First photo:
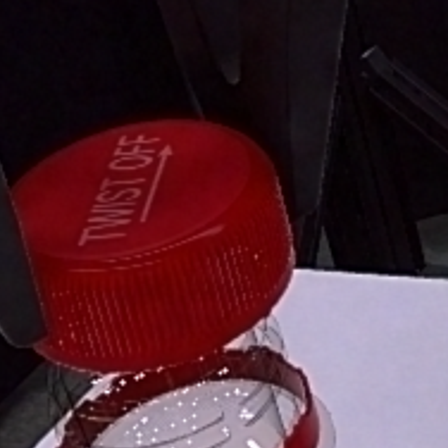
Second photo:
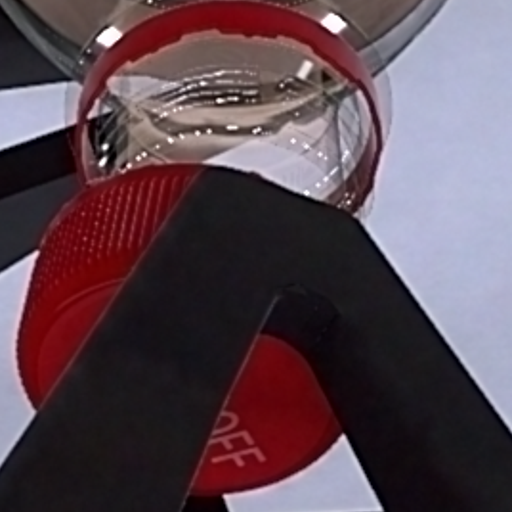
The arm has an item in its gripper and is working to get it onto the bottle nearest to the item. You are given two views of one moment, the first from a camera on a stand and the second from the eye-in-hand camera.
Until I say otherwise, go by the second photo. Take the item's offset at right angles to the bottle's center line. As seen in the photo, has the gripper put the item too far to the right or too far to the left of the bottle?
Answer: It has put it too far to the left.
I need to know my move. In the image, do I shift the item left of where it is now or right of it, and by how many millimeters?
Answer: Right of it, 3 mm
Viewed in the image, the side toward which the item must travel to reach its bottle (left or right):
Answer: Right
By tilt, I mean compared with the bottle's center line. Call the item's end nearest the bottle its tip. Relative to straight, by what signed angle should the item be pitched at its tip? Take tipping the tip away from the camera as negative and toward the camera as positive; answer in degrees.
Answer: +3°
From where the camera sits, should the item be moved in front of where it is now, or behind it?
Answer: in front
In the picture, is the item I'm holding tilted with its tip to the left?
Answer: No
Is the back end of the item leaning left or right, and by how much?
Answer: Left, 7°
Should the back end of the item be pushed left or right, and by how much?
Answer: Right, 7°
